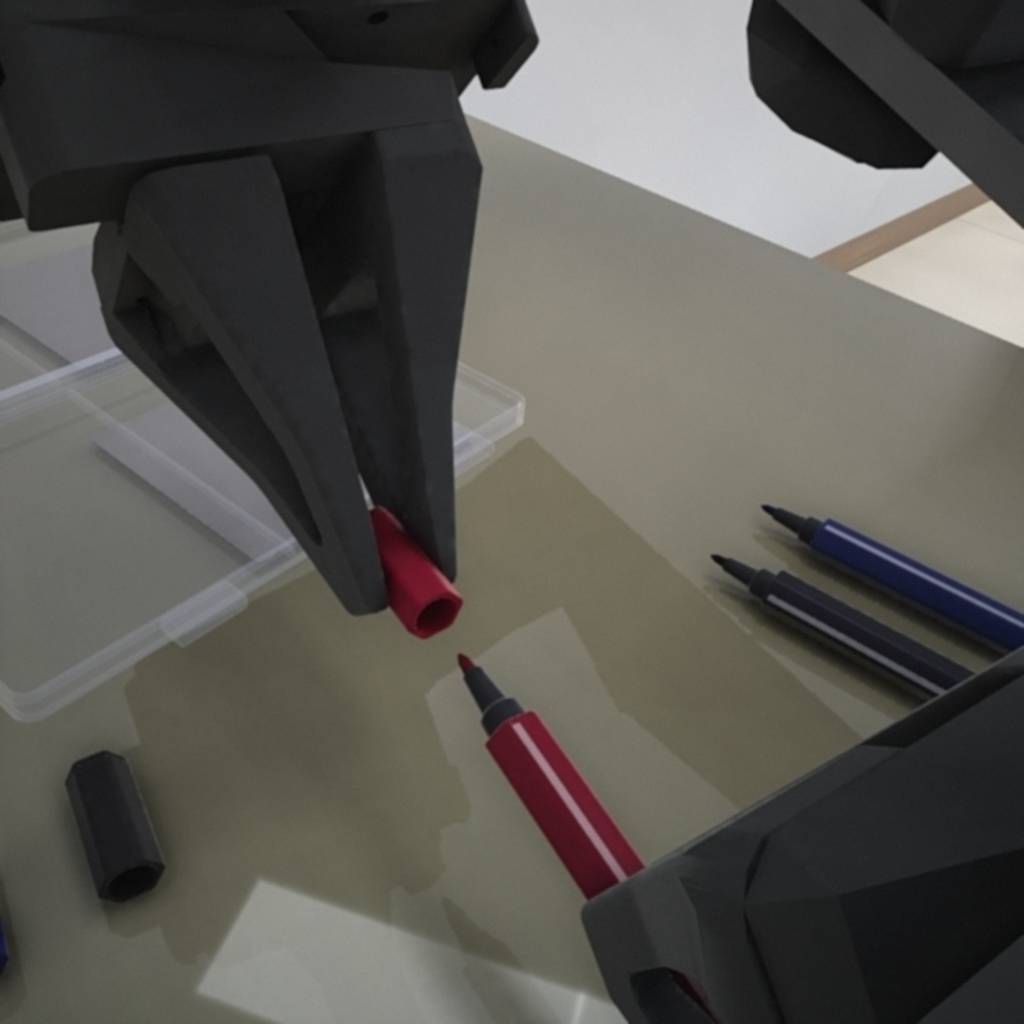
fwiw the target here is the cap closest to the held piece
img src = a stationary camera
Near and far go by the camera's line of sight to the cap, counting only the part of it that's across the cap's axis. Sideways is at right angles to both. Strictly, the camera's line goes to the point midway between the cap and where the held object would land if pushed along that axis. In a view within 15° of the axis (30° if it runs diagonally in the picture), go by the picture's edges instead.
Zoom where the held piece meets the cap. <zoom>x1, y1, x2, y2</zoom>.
<zoom>340, 560, 580, 800</zoom>
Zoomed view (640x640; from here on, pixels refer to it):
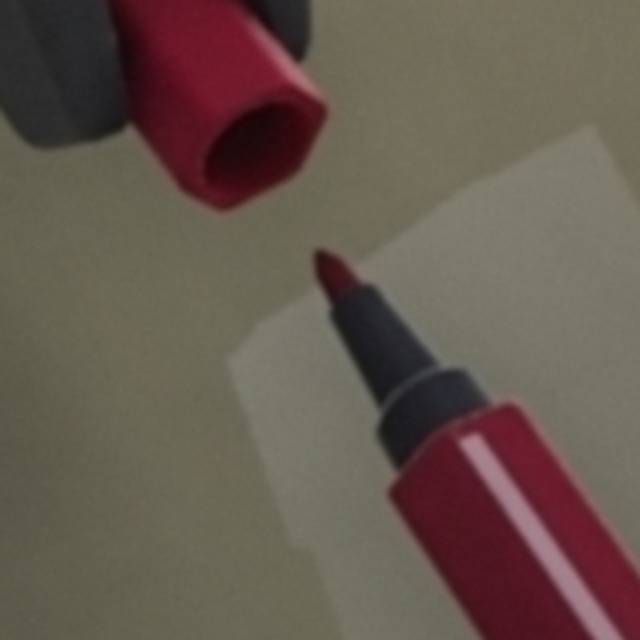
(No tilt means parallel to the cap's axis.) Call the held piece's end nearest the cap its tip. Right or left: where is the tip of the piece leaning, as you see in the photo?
right
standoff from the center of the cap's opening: 7.6 mm
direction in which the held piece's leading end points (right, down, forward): [-0.53, -0.65, 0.54]
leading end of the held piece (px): (316, 249)
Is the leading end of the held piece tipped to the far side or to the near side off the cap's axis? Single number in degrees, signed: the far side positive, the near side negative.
-5
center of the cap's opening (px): (256, 149)
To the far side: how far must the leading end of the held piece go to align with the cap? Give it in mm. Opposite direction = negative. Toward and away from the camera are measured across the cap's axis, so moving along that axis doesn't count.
-2.3
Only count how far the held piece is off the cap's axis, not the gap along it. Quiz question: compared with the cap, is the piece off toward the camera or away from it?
Away from it
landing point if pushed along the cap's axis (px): (257, 174)
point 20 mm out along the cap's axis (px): (418, 357)
